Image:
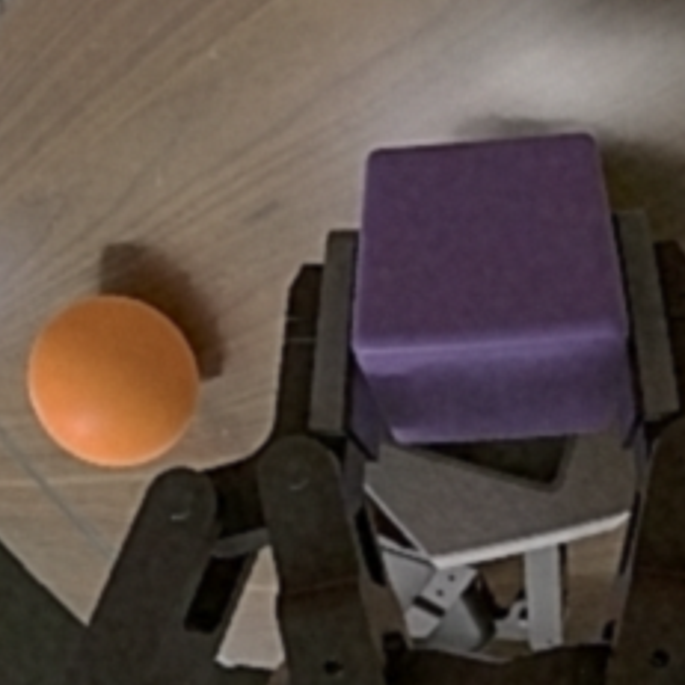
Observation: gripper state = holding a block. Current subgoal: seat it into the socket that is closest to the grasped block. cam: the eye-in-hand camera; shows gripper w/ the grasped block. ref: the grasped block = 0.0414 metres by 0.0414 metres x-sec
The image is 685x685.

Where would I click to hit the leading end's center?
[498, 347]
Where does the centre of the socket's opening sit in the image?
[492, 380]
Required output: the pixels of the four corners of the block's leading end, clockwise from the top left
[401, 270], [588, 256], [610, 431], [395, 445]
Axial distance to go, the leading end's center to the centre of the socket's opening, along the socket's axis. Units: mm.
30.0 mm
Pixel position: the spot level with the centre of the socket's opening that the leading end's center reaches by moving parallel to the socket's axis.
[500, 390]
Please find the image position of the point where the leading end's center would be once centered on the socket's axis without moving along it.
[489, 336]
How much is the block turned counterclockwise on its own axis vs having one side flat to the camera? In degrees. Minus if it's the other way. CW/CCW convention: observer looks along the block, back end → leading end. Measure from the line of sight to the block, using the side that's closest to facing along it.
-4
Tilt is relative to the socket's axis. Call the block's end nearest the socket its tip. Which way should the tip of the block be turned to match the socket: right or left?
Left
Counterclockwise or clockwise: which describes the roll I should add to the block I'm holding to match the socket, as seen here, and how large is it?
Clockwise, 20°.
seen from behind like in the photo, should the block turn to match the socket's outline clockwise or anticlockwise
clockwise
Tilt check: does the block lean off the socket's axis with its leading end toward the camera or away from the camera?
Toward
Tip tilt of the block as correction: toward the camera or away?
As correction, the tip should be tilted 7° away from the camera.
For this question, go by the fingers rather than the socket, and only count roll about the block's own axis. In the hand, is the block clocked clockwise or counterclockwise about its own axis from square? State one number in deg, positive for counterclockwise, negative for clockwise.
1
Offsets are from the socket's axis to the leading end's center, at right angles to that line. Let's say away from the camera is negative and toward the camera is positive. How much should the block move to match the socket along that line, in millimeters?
-2.6 mm
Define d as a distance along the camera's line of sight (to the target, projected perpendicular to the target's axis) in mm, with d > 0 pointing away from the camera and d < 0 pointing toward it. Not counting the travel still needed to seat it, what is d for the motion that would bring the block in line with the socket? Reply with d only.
2.6
